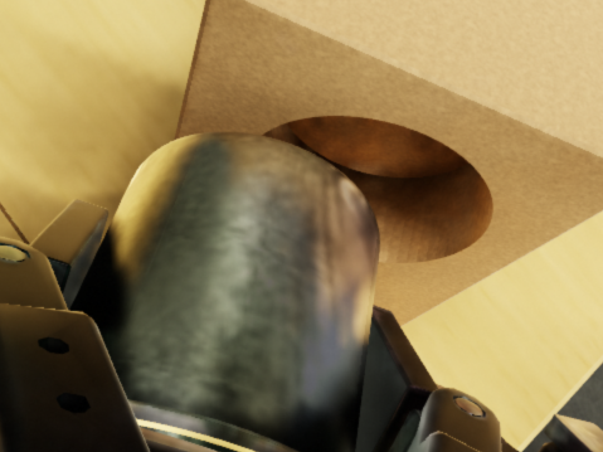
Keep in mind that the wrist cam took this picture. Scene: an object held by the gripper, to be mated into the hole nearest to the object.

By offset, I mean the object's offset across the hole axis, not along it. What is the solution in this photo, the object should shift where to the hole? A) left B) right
B
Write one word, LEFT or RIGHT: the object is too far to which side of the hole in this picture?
LEFT
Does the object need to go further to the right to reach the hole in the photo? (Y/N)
Y
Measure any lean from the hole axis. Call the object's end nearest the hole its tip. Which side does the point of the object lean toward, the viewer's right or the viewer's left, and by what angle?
The viewer's left, 2°
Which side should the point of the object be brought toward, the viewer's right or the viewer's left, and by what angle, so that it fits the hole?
The viewer's right, 2°
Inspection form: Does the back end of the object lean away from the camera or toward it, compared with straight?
The back end leans 9° toward the camera.
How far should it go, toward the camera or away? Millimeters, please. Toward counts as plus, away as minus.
-2 mm
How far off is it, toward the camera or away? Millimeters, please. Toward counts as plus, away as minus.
+2 mm
